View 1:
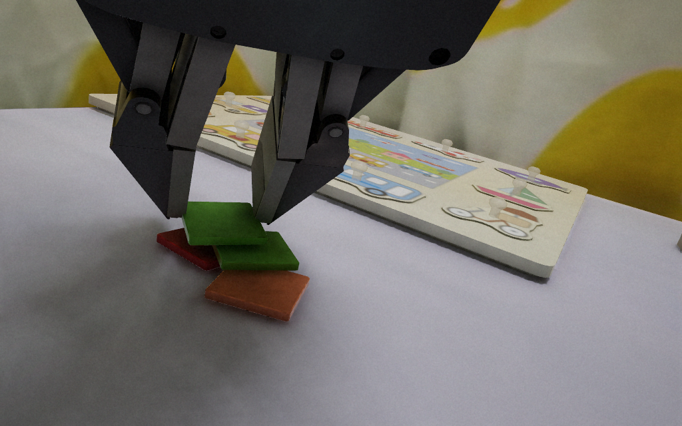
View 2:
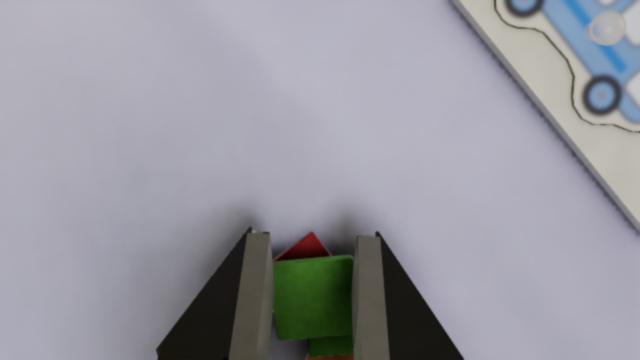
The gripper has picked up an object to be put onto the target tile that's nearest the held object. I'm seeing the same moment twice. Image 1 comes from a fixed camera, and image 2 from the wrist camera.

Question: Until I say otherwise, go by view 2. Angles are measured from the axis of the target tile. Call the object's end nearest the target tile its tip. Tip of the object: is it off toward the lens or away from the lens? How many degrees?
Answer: Toward the lens, 6°

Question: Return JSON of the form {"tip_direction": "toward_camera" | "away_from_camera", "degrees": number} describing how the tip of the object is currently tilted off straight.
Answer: {"tip_direction": "toward_camera", "degrees": 6}

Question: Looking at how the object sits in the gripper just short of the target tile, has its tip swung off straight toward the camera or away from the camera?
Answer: Its tip has swung 6° toward the camera.

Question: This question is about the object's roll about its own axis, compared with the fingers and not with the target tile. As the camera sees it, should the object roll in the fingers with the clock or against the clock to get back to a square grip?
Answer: with the clock

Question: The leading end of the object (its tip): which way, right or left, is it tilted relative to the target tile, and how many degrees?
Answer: Right, 2°

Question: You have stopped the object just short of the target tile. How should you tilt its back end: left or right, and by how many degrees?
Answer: Right, 2°

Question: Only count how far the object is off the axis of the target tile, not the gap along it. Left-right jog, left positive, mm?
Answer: -9 mm

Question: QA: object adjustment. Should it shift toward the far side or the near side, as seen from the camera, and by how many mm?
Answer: Far side, 9 mm

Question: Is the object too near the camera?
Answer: Yes
